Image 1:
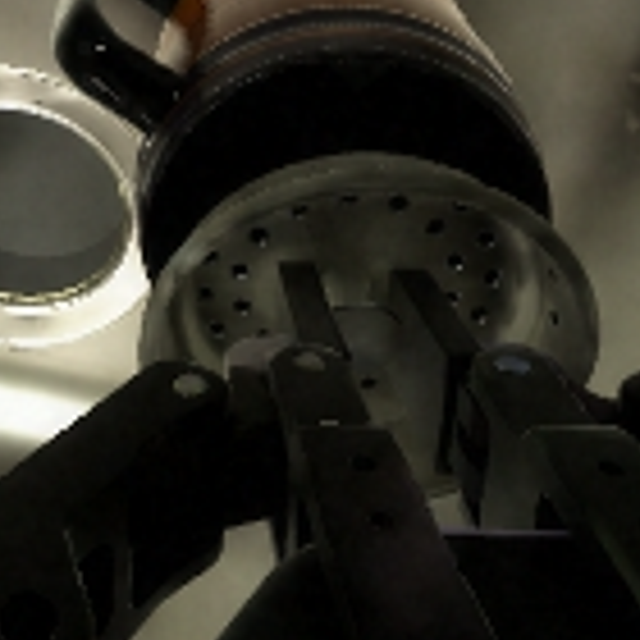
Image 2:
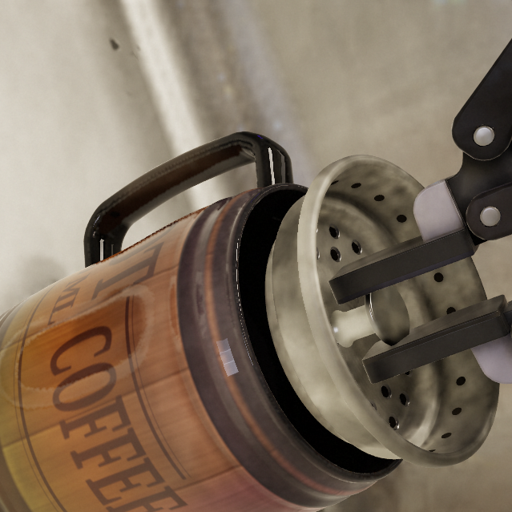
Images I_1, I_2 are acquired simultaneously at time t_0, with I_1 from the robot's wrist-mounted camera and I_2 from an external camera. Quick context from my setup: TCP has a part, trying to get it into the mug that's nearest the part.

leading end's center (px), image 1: (345, 283)
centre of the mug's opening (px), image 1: (342, 245)
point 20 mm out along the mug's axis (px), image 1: (355, 306)
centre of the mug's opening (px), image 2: (335, 326)
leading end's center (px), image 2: (340, 330)
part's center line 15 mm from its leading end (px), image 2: (386, 313)
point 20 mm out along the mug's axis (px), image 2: (396, 301)
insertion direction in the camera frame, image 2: [-0.79, 0.36, 0.50]
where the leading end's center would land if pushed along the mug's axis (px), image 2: (326, 335)
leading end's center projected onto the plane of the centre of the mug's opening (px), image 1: (342, 270)

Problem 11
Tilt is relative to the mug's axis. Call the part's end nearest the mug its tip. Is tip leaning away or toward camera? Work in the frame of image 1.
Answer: toward

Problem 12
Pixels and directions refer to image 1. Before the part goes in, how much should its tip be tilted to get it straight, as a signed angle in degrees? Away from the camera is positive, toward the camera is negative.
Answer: +4.2°

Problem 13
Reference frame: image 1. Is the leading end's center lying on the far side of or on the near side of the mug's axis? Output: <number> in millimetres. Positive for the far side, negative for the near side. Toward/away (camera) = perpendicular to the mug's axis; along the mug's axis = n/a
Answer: 6

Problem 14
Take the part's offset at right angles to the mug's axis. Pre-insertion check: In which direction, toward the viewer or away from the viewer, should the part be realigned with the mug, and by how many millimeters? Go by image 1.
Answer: Toward the viewer, 6 mm
